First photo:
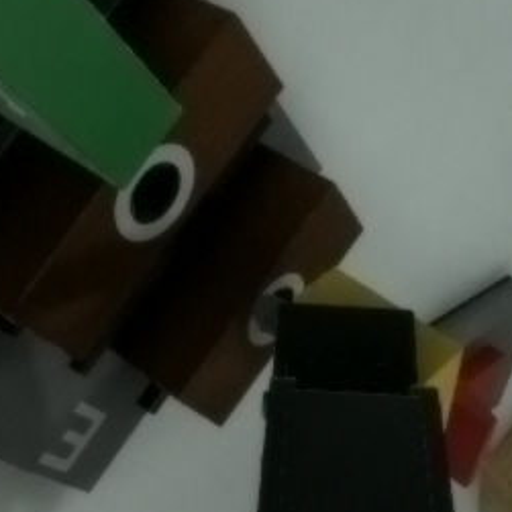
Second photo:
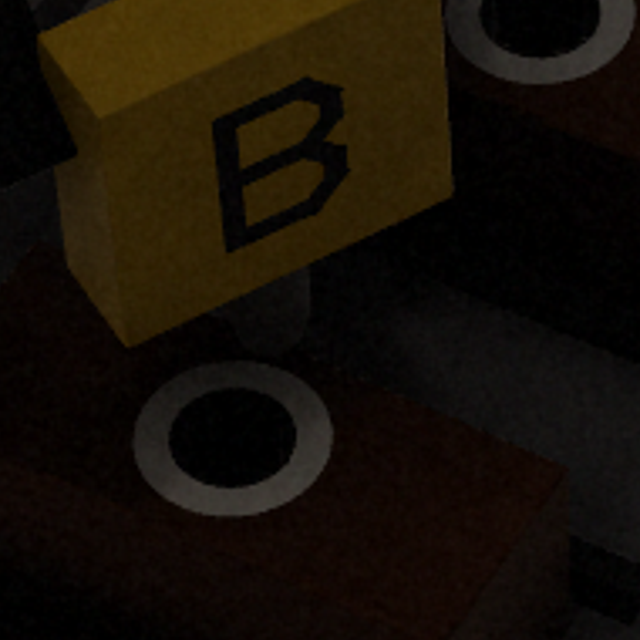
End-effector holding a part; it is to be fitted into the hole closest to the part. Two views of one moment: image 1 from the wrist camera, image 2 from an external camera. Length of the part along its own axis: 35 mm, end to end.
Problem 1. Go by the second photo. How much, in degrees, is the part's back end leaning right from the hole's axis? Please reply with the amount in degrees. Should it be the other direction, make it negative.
-1
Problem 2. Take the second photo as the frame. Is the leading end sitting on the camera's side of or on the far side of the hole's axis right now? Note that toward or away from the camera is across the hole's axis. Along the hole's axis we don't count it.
far side
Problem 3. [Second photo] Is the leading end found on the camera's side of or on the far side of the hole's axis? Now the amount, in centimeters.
far side, 0.78 cm
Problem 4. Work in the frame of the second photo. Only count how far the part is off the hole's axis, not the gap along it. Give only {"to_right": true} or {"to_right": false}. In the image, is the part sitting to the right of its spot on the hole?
{"to_right": true}
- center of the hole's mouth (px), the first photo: (276, 309)
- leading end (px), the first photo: (260, 305)
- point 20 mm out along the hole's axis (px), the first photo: (368, 369)
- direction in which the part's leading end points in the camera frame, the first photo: [-0.73, -0.50, 0.46]
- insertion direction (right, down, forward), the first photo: [-0.74, -0.49, 0.46]
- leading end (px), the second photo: (271, 333)
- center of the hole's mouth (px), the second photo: (232, 437)
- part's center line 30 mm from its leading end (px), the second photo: (242, 48)
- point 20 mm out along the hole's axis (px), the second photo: (217, 253)
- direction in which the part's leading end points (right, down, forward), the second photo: [0.07, 0.62, 0.78]
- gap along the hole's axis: 0.17 cm
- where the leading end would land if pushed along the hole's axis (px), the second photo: (272, 348)
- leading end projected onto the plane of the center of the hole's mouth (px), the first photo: (253, 300)
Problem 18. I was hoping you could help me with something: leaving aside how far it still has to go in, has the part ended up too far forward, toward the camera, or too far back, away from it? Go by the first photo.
forward
